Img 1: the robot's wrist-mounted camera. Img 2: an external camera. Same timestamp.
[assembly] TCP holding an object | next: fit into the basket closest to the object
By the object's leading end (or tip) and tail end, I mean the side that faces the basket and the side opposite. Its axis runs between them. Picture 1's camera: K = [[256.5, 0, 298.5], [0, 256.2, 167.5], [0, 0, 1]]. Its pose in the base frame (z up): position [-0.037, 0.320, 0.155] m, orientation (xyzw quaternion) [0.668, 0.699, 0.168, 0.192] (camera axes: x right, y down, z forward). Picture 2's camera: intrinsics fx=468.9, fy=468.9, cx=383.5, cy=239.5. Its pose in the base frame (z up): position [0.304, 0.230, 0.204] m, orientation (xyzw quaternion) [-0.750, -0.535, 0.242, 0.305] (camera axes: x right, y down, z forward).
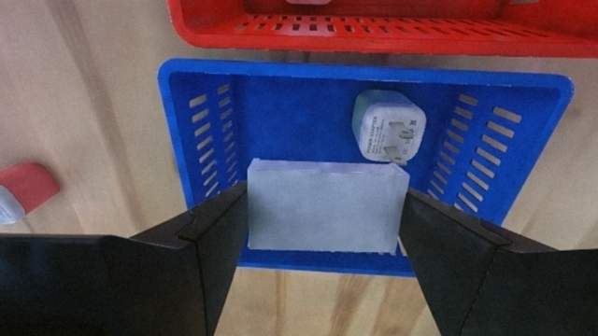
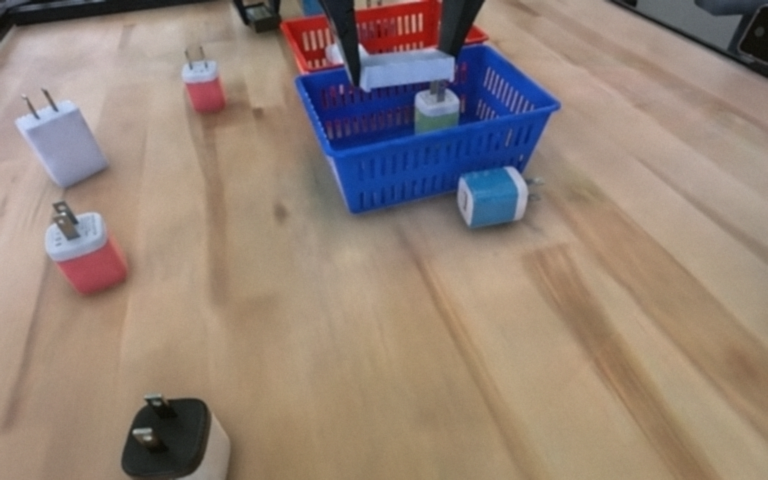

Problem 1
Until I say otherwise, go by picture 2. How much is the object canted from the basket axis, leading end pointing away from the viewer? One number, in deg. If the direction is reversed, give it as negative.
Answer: -12
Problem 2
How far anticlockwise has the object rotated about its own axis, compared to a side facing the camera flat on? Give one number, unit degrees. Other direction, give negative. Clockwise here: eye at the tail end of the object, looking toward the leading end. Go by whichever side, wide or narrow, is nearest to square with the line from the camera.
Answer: +19
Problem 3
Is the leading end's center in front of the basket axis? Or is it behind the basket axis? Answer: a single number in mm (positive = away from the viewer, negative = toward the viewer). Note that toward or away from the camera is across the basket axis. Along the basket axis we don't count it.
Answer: -1.4
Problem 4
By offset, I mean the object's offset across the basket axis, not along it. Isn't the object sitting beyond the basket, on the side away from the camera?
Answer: No
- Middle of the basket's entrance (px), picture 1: [345, 193]
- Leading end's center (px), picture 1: [322, 197]
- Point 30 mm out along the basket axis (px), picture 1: [355, 242]
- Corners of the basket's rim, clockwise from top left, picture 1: [164, 70], [567, 87], [466, 276], [205, 261]
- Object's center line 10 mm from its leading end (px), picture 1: [324, 208]
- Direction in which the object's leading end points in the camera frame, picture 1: [-0.02, -0.32, 0.95]
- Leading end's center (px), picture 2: [402, 80]
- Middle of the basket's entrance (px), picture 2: [419, 90]
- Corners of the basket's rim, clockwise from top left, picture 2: [298, 77], [483, 44], [557, 104], [332, 152]
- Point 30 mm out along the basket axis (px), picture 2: [420, 44]
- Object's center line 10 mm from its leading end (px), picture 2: [402, 65]
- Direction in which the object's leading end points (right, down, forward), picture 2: [0.04, 0.84, 0.54]
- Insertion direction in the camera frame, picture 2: [0.04, 0.72, 0.70]
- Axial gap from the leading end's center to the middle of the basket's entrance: 7.3 mm
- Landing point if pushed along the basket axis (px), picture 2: [402, 91]
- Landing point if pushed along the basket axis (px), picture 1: [321, 187]
